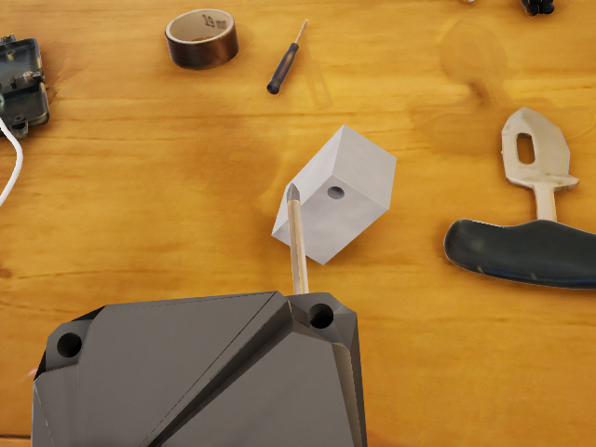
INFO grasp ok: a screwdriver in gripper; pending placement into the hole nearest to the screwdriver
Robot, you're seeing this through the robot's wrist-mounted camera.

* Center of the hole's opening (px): (335, 193)
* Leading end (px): (292, 183)
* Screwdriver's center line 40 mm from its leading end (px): (299, 274)
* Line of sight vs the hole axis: 44 deg
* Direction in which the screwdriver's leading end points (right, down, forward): [-0.07, -0.80, 0.59]
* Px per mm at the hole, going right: 2.6
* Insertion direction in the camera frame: [0.19, -0.71, 0.68]
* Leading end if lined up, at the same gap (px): (334, 199)
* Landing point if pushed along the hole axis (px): (293, 177)

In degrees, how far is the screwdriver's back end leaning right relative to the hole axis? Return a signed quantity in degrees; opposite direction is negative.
16

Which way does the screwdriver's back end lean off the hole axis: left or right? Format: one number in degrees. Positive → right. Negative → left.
16

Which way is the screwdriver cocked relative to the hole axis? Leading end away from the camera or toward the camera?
Toward

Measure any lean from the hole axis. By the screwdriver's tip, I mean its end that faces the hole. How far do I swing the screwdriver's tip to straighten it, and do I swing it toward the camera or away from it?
5°, away from the camera

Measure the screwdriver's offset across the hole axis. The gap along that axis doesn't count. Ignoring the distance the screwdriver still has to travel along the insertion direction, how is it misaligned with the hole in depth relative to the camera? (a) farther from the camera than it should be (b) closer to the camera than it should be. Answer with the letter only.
b

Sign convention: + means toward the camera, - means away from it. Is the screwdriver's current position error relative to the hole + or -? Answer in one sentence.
The error is +.
